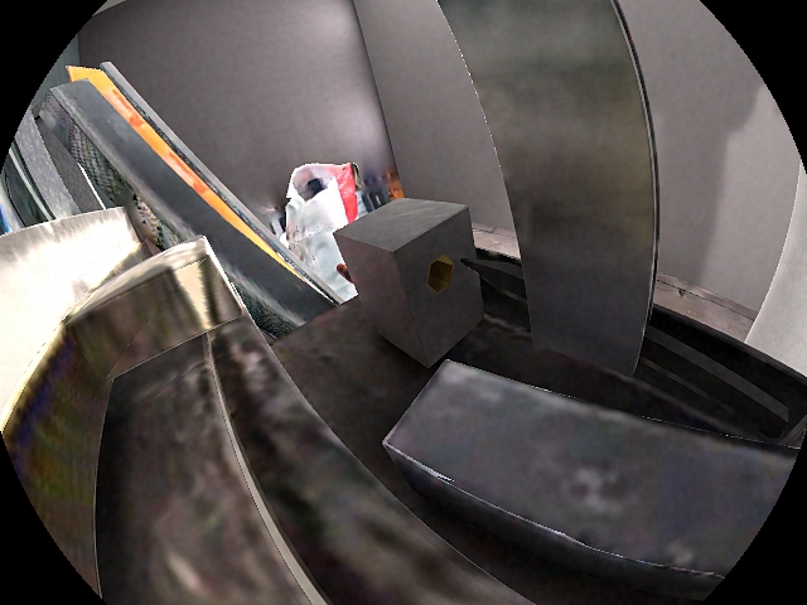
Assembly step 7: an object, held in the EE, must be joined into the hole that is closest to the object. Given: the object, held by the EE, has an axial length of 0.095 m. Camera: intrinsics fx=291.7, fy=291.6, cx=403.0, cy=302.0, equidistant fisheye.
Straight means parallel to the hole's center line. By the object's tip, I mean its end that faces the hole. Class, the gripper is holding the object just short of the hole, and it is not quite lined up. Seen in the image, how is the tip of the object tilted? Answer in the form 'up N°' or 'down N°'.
up 3.6°
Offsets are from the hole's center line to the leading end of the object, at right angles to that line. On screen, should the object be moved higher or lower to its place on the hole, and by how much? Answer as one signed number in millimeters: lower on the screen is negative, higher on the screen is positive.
-5.6 mm
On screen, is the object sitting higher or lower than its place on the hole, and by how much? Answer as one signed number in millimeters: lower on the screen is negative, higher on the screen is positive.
+5.6 mm
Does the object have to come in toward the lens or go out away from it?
in
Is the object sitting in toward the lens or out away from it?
out
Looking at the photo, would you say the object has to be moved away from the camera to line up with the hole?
No
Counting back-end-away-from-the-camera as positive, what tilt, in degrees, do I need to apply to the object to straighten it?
-5.8 degrees
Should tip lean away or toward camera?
away
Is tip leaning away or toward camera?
toward
